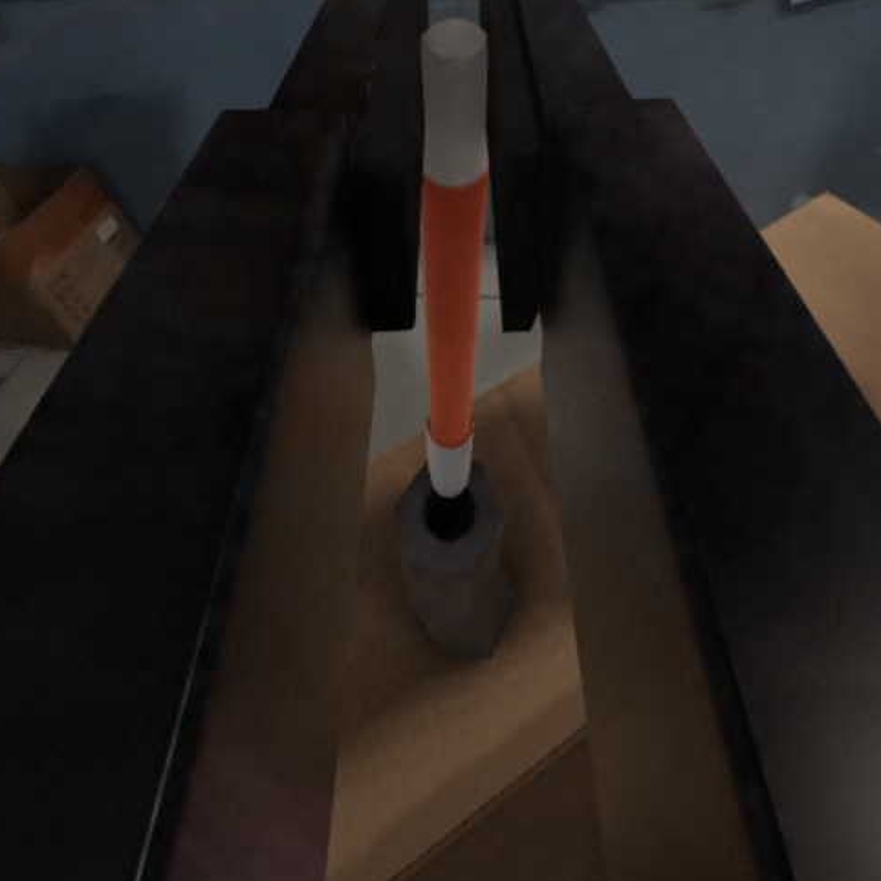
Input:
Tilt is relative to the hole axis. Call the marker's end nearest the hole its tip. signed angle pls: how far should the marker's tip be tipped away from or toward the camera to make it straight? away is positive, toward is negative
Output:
-9°
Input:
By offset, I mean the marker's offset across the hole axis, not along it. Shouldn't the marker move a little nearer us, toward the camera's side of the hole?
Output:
Yes
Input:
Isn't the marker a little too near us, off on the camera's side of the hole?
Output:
No
